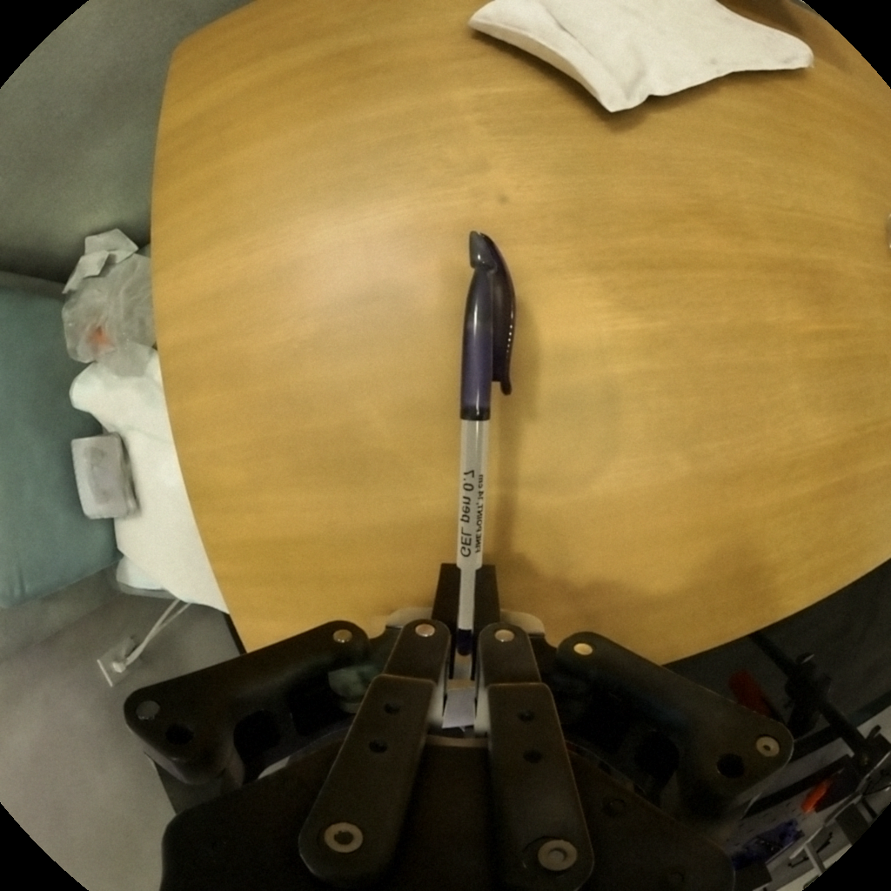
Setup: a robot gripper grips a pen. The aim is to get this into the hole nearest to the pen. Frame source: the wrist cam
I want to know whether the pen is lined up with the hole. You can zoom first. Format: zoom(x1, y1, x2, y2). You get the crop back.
zoom(390, 570, 530, 710)
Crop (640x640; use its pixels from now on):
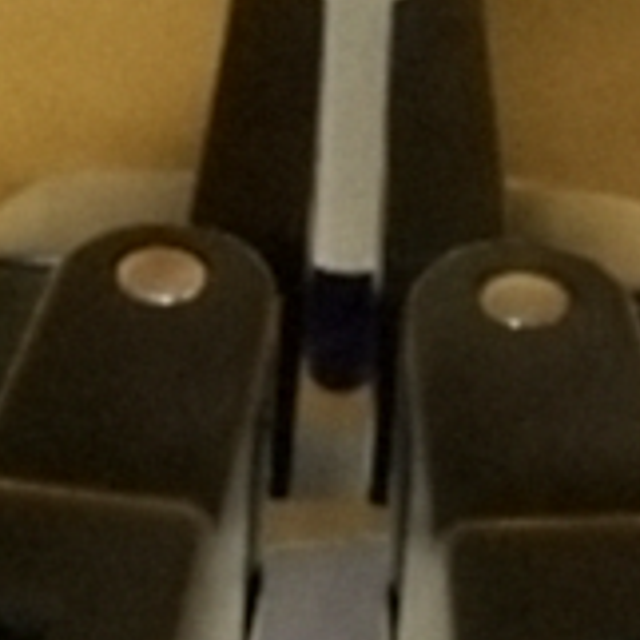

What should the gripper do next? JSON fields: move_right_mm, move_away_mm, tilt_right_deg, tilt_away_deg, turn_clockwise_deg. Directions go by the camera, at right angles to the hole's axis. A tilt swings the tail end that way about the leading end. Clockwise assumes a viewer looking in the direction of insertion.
{"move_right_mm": -1.8, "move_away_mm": -6.0, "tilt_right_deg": 1, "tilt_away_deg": 0, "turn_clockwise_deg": 0}
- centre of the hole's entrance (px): (311,459)
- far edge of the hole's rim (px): (314,418)
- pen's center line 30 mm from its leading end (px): (359,82)
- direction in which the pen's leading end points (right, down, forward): [-0.03, 0.98, 0.17]
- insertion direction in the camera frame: [-0.04, 0.98, 0.17]

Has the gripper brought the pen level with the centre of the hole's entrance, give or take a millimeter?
no
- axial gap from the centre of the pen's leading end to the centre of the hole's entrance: 4 mm
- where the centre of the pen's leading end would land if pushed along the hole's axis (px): (336,414)
